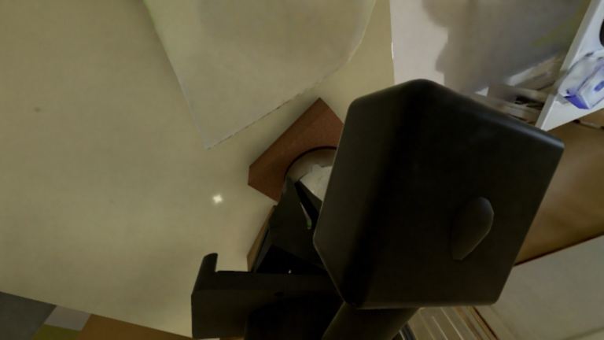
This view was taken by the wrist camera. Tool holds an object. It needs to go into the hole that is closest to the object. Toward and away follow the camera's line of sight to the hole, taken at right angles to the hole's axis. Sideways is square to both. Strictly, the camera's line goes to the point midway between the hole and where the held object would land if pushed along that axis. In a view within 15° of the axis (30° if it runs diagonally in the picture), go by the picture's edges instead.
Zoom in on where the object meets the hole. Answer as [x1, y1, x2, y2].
[240, 110, 380, 250]
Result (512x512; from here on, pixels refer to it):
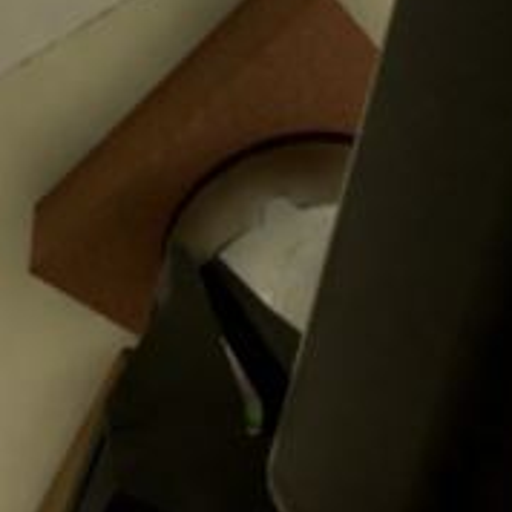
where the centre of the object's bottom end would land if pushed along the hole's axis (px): (293, 250)
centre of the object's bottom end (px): (298, 261)
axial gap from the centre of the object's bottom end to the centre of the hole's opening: 5 mm
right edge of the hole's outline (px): (422, 198)
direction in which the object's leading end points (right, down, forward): [-0.14, -0.55, 0.83]
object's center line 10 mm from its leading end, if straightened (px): (307, 283)
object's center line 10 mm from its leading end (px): (306, 282)
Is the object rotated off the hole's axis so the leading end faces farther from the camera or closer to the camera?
farther
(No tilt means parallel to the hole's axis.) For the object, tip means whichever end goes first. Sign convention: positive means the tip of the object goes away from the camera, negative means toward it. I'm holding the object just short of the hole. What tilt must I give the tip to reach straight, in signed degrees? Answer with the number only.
-3
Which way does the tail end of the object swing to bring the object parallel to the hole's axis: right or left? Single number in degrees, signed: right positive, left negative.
1
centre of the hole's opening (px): (295, 251)
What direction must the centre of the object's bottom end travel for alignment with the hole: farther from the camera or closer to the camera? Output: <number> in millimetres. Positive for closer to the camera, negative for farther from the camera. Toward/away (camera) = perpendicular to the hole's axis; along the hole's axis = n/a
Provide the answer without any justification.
0
